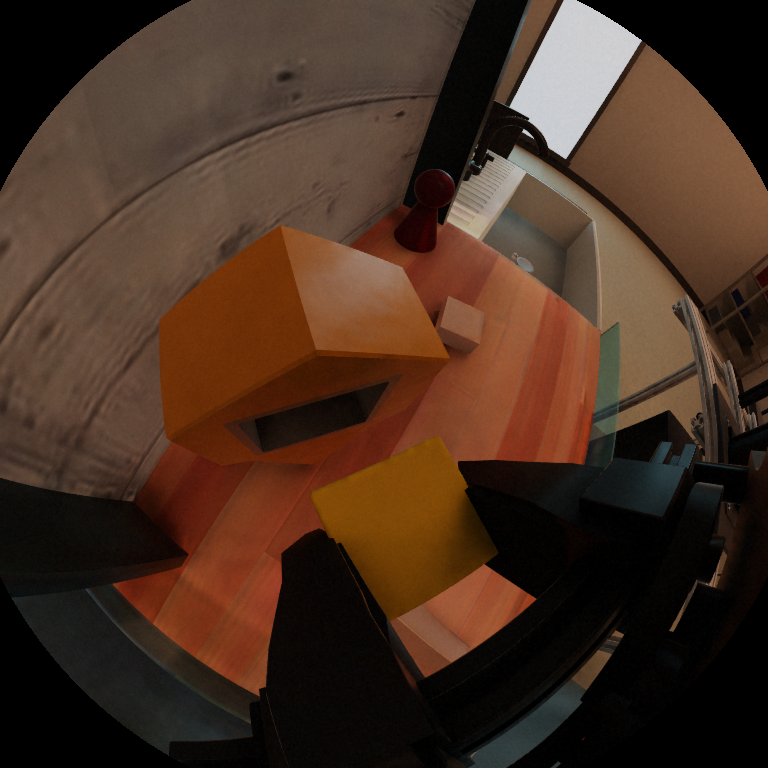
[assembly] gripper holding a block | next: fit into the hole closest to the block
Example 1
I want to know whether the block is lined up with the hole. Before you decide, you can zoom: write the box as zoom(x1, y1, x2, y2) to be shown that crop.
zoom(180, 250, 600, 670)
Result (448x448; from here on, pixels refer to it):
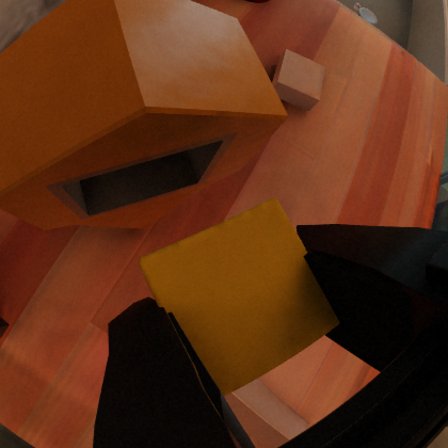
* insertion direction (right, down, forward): [-0.36, -0.89, 0.29]
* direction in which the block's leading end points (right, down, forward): [-0.45, -0.81, 0.37]
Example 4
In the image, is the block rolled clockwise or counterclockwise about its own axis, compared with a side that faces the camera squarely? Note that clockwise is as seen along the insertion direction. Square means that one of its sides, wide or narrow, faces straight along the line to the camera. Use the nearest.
clockwise
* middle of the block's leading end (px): (201, 241)
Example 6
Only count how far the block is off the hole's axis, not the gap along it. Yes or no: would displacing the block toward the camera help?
No
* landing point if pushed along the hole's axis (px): (175, 171)
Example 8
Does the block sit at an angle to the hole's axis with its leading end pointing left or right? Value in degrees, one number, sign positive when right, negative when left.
-5
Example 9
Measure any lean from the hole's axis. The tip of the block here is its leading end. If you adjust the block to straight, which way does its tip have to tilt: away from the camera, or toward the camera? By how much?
Toward the camera, 6 degrees
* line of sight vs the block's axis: 83 degrees
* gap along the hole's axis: 18 mm
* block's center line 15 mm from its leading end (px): (232, 300)
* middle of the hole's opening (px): (144, 184)
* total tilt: 8 degrees
